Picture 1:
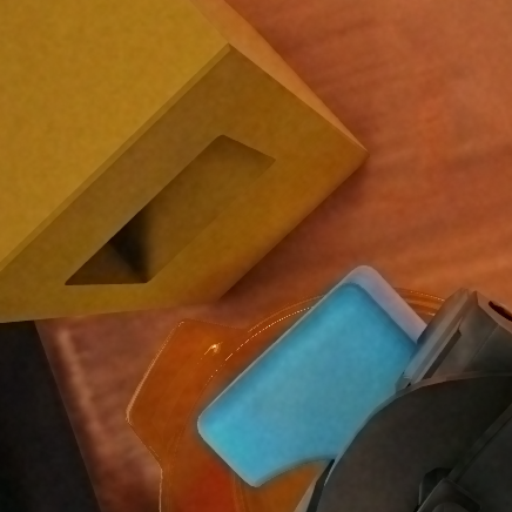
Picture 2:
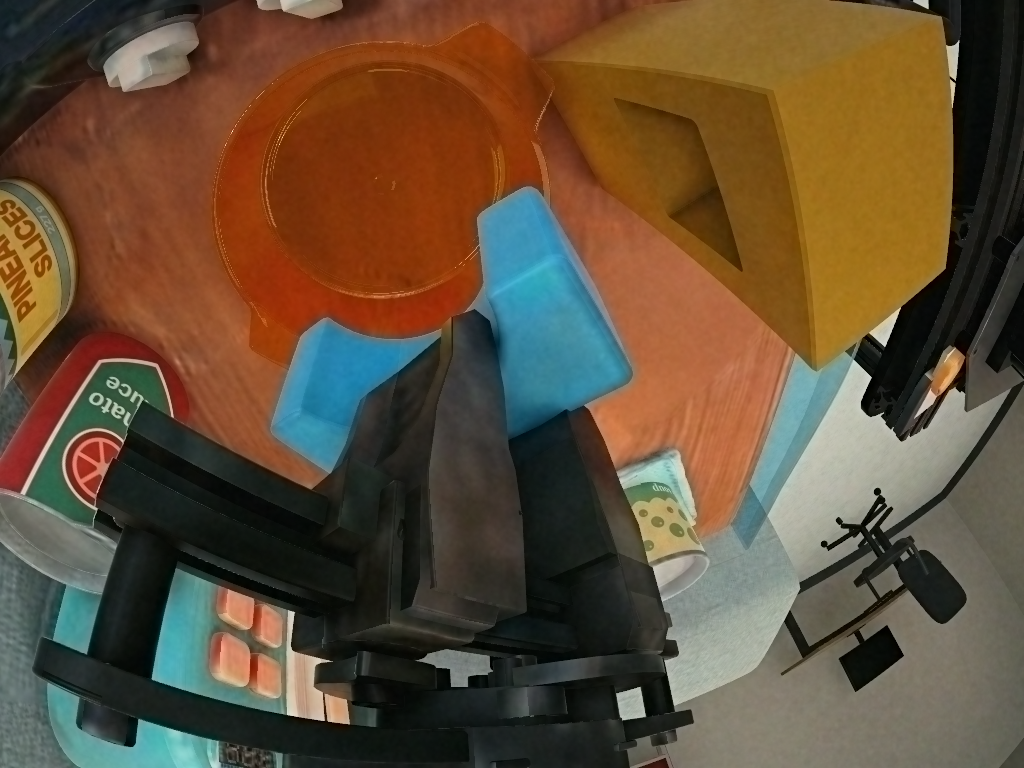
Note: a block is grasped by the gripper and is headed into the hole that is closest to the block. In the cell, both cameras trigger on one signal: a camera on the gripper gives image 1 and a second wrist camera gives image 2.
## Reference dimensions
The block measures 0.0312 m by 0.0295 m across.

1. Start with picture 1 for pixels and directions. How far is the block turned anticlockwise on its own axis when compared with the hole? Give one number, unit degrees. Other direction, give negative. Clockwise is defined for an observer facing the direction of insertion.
0
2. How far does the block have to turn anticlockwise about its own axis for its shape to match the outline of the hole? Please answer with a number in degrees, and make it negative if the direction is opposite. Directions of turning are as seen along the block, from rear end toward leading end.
0
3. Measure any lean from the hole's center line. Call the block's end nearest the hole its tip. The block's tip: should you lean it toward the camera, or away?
away
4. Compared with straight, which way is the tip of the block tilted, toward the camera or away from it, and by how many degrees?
Toward the camera, 8°
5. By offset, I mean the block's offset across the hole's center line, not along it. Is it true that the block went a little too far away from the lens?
No
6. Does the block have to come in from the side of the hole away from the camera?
No
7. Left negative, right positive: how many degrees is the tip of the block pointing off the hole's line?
-2°
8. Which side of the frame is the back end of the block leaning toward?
Right
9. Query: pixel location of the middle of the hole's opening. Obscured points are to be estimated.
(179, 216)
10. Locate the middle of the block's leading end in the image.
(285, 334)
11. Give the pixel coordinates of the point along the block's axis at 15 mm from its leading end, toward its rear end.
(351, 403)
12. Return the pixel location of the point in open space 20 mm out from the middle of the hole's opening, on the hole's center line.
(259, 304)
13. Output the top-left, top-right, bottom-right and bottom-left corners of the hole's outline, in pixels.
(61, 285), (220, 133), (277, 159), (147, 283)
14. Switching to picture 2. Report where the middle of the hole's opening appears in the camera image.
(678, 178)
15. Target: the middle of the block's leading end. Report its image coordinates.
(585, 276)
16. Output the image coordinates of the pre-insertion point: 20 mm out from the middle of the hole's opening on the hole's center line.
(597, 227)
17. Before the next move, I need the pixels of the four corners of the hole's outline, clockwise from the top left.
(612, 97), (695, 120), (743, 273), (667, 215)
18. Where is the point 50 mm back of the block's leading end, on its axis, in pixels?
(375, 392)
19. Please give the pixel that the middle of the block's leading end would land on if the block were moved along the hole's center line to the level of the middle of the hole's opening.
(706, 201)
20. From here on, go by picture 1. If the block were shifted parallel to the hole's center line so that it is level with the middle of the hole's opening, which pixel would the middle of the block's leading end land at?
(167, 203)
